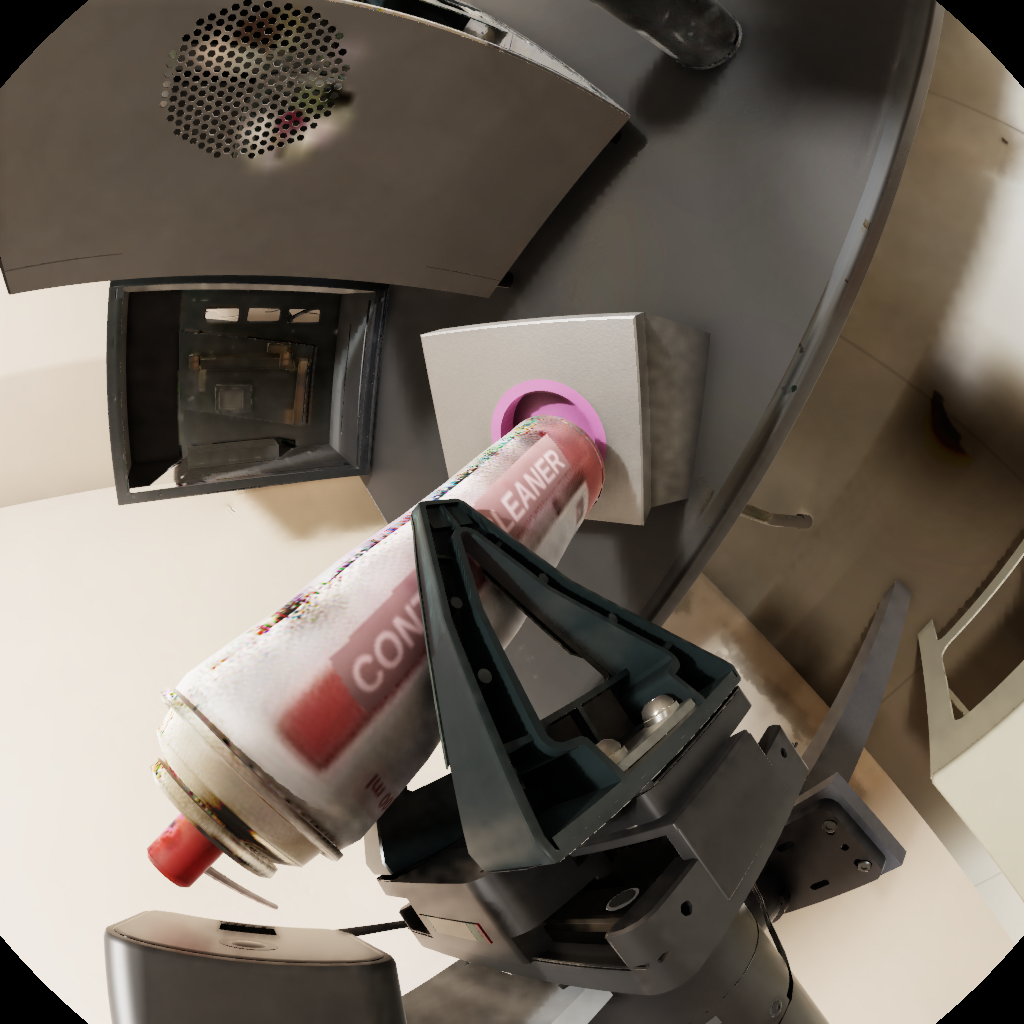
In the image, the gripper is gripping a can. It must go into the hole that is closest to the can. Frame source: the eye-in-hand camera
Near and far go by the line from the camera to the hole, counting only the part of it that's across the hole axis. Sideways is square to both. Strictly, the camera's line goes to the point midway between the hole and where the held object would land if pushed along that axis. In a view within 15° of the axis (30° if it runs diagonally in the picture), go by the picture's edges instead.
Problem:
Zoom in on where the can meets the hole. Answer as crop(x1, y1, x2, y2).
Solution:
crop(310, 320, 750, 760)
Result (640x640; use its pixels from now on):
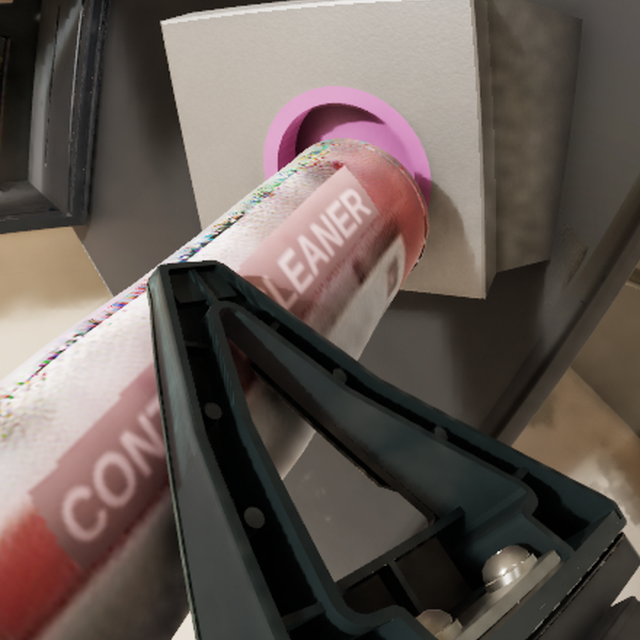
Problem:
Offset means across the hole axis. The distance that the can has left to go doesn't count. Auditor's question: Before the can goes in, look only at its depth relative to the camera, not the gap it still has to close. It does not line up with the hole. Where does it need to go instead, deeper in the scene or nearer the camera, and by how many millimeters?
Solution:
Deeper in the scene, 5.4 mm
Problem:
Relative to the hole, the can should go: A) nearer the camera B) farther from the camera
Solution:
B
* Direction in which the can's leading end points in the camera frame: [0.44, -0.47, 0.76]
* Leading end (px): (354, 214)
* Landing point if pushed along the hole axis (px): (376, 189)
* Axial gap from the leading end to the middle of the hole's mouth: 19.8 mm
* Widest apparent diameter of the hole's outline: 150 px
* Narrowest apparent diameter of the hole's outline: 127 px
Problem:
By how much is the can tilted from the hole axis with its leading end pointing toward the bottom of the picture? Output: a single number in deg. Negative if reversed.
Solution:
0
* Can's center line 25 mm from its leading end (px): (318, 251)
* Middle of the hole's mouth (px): (343, 176)
